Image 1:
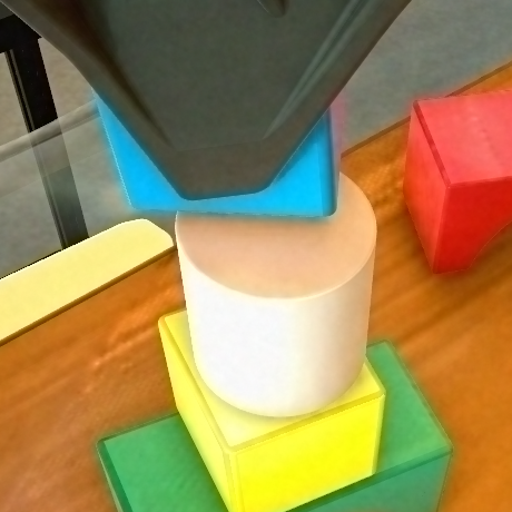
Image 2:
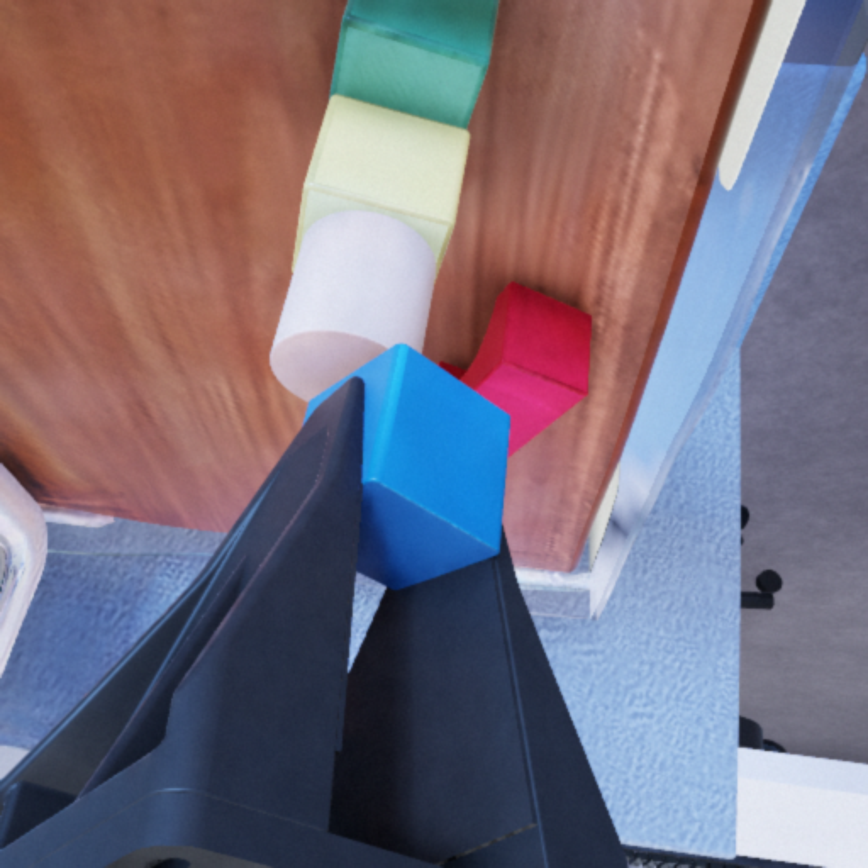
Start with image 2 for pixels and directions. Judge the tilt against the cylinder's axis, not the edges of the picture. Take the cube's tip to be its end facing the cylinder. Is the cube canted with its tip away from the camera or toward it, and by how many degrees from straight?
Tip away from the camera, 5°

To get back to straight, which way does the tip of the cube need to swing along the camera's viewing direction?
Toward the camera

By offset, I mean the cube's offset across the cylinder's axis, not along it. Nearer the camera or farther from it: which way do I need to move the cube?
Nearer the camera.

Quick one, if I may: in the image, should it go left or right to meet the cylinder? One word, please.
left
